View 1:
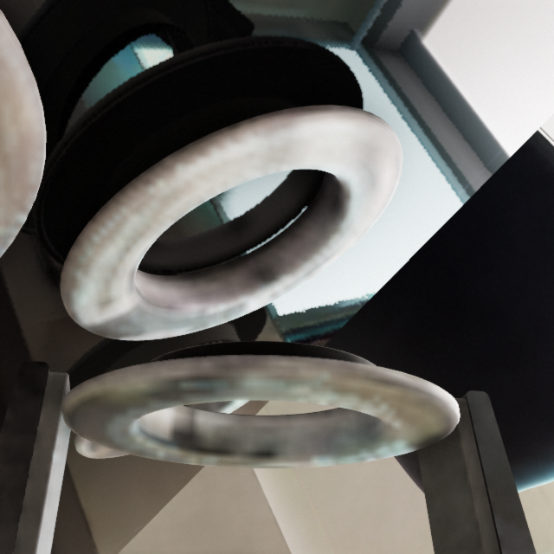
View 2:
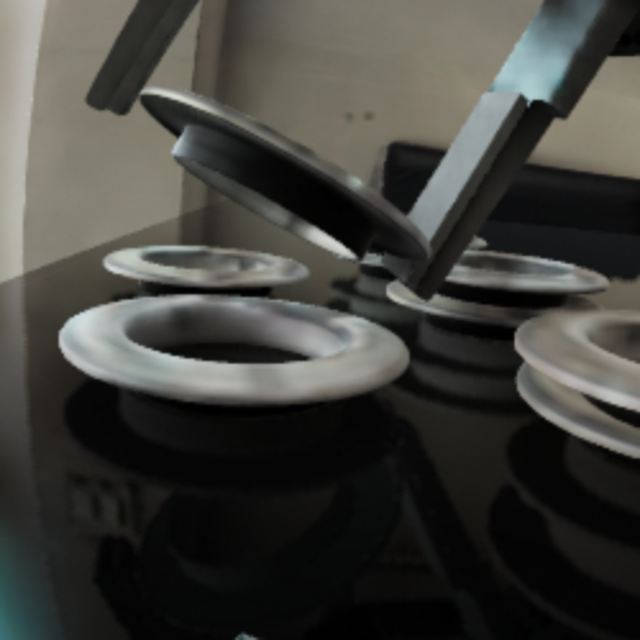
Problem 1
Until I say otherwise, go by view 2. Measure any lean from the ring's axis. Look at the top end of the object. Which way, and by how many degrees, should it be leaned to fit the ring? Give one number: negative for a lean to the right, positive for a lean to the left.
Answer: +25°

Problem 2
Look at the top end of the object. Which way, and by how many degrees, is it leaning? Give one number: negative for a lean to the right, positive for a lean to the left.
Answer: -25°

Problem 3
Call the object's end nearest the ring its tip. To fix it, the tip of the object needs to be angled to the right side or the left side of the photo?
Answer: It needs to be angled to the right side.

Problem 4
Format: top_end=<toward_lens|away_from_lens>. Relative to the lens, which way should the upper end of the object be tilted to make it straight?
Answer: top_end=toward_lens

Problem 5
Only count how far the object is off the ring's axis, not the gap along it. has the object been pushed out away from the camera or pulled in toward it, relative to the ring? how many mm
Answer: pushed out away from the camera, 9.3 mm

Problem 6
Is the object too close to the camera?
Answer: No.

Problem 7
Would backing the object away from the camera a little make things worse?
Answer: Yes

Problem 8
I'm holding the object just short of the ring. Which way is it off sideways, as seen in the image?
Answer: Right.

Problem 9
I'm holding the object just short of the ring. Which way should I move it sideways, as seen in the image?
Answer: Left.

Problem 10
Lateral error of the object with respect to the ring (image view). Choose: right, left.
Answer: Right
